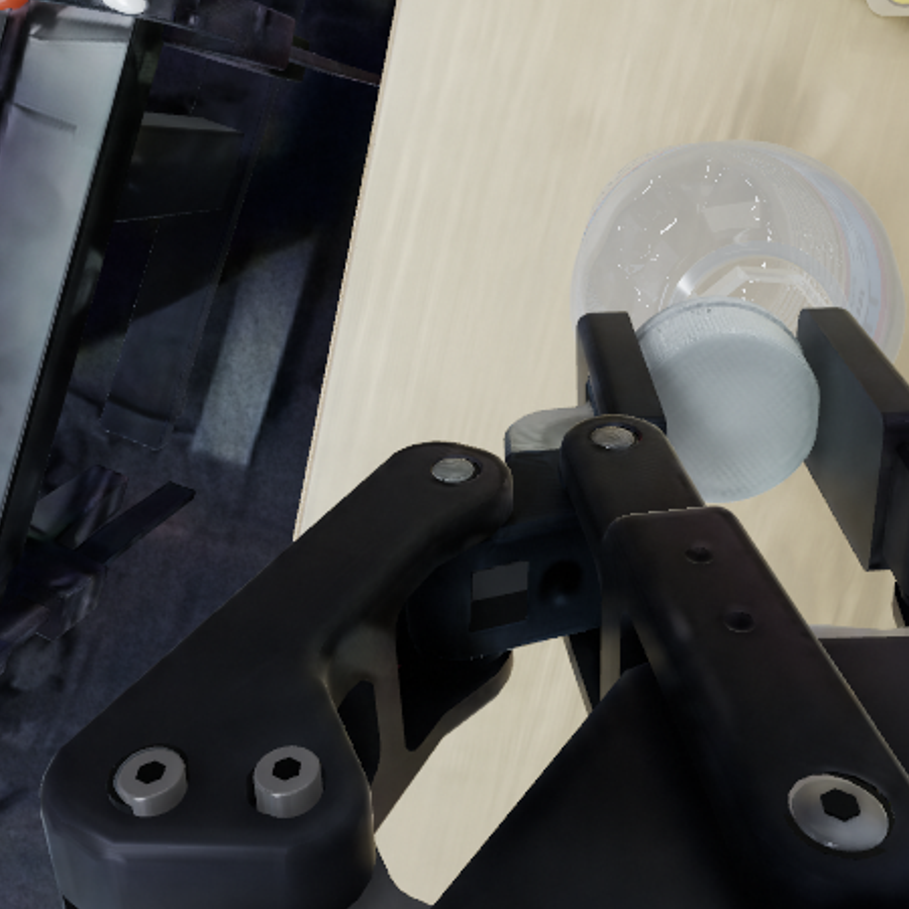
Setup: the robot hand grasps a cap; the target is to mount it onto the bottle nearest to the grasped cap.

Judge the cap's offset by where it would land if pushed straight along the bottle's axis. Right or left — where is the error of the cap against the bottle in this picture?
Left
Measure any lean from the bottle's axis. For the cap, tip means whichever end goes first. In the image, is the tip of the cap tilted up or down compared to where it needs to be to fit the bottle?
up
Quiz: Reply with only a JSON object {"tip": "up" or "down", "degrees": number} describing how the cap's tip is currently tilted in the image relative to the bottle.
{"tip": "up", "degrees": 13}
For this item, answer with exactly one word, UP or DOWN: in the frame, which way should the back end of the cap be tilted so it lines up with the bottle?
UP
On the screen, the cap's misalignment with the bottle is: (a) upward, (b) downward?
(b) downward
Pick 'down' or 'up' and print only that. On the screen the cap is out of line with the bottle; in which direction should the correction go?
up
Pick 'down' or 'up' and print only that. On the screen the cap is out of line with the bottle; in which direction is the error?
down
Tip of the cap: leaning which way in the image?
Left
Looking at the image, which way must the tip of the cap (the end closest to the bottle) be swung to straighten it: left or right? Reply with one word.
right
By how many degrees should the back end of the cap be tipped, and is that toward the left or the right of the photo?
6°, toward the left.
